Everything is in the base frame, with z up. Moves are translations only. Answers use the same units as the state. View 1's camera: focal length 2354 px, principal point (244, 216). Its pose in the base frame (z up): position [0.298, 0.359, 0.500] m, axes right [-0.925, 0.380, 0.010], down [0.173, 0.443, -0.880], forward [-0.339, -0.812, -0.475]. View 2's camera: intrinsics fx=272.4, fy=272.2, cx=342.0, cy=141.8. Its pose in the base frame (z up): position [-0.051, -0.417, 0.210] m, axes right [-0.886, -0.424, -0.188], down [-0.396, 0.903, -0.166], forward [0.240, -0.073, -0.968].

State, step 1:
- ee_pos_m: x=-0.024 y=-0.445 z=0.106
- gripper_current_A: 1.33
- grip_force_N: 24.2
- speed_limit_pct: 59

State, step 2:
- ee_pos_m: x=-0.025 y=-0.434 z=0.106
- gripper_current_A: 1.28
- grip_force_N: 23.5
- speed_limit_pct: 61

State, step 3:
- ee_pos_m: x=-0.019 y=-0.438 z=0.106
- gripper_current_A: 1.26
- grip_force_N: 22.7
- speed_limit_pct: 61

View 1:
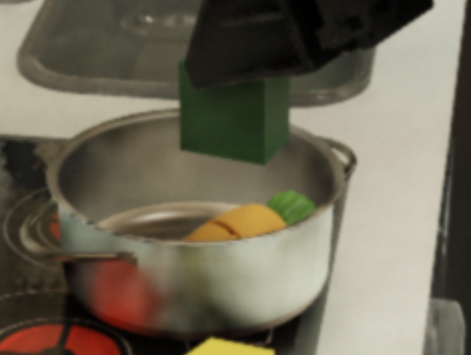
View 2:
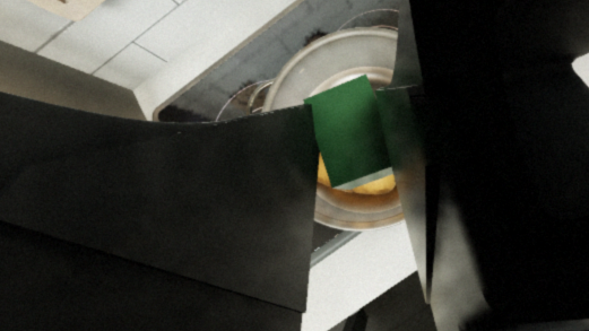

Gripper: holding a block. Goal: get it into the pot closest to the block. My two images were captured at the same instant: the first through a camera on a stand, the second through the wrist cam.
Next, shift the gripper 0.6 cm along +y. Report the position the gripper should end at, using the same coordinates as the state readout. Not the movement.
x=-0.019 y=-0.432 z=0.106
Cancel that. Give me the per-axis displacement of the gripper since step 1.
x=0.005 y=0.007 z=0.000
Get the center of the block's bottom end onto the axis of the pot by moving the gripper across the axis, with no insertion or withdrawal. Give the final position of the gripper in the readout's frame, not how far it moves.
x=-0.007 y=-0.451 z=0.106
